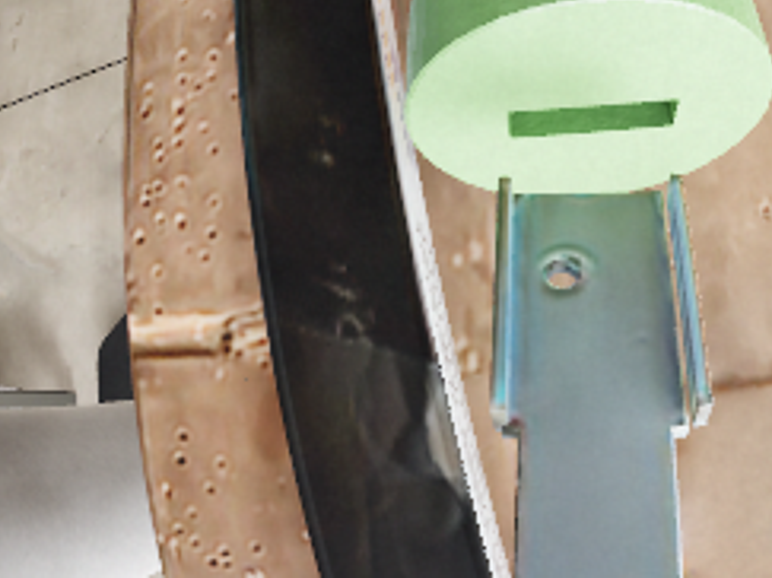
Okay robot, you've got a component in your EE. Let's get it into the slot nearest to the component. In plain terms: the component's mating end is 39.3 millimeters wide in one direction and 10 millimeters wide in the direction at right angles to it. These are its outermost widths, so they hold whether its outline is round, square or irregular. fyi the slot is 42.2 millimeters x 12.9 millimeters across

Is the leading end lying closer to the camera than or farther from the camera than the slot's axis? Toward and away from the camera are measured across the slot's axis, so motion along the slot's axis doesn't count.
Closer
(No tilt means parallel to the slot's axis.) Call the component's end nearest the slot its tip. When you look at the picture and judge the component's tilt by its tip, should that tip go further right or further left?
The tip should go further left.
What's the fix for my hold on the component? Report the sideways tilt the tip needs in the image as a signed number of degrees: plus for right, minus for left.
-3°
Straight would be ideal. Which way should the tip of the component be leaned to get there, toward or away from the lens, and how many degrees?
Toward the lens, 14°
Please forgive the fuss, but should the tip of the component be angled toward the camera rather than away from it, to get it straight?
Yes
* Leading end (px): [589, 187]
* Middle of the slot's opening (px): [593, 119]
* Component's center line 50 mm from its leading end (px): [596, 397]
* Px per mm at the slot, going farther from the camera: 2.1
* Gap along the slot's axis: 24.1 mm
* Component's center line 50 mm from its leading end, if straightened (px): [615, 413]
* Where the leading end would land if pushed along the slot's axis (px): [578, 95]
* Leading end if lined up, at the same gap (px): [604, 207]
